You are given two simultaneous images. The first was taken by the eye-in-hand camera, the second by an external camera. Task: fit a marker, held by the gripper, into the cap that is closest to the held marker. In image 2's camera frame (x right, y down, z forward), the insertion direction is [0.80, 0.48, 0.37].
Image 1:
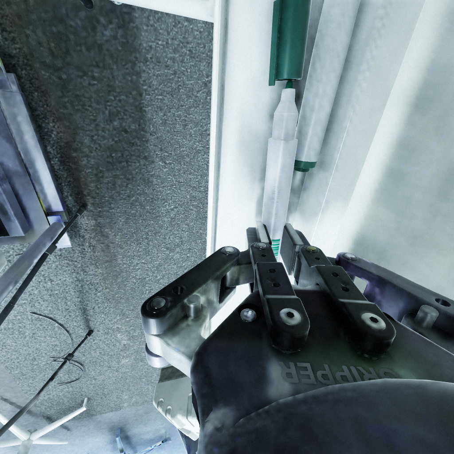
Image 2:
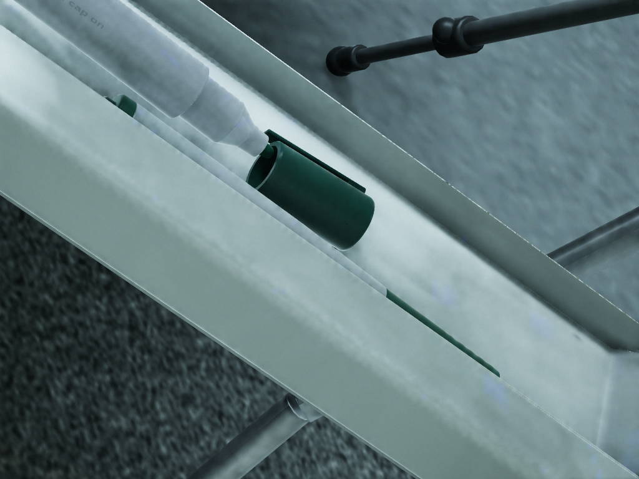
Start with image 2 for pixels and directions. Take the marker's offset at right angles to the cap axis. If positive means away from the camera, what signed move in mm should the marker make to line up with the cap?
+3.2 mm
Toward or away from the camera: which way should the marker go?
Away from the camera
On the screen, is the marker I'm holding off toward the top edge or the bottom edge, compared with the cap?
top
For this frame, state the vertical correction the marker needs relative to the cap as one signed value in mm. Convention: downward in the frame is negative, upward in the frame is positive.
-4.2 mm
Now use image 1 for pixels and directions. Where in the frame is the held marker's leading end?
(289, 80)
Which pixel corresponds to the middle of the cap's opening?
(286, 79)
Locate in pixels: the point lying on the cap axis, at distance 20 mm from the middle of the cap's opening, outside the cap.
(282, 118)
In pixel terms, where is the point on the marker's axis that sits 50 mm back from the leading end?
(279, 171)
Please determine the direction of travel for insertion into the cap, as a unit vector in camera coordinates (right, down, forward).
[-0.03, -0.86, -0.51]
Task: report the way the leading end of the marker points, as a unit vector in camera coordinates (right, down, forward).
[0.01, -0.90, -0.44]
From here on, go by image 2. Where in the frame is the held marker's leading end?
(271, 155)
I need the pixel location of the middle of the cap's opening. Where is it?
(262, 167)
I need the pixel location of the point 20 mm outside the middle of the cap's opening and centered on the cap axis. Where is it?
(204, 131)
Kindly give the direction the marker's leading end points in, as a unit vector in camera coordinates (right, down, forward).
[0.74, 0.55, 0.38]
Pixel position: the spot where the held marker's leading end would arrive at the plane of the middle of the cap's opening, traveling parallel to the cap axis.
(273, 156)
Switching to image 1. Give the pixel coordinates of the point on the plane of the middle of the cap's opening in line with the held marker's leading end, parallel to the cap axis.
(290, 78)
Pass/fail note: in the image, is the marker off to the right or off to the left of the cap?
Off to the right
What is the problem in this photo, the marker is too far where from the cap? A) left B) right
B
